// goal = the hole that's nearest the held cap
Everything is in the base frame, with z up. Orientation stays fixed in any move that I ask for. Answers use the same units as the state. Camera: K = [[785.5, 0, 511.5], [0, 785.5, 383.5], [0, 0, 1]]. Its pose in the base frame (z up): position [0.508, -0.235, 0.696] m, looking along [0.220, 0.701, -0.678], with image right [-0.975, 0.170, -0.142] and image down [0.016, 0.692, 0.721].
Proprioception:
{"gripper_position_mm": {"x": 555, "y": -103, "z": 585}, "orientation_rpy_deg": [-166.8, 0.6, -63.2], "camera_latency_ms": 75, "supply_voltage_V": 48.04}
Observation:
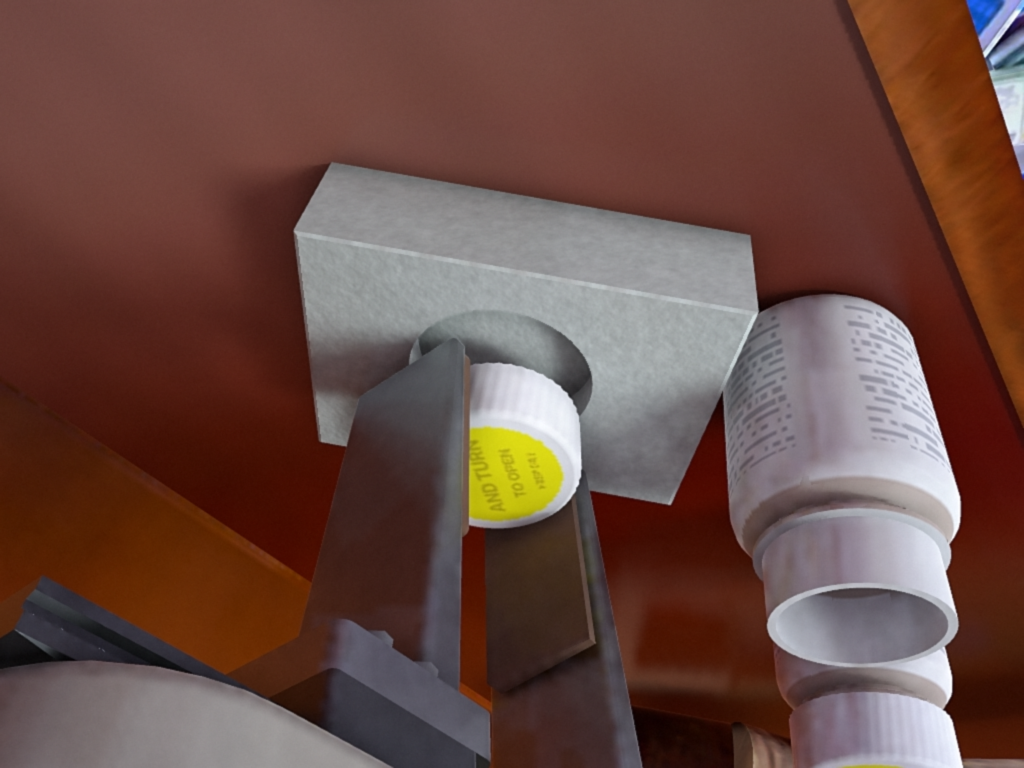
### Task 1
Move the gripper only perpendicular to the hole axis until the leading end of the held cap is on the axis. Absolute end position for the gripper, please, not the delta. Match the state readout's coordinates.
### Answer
{"x": 552, "y": -115, "z": 585}
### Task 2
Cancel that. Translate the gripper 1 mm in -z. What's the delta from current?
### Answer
{"x": 0, "y": 0, "z": -1}
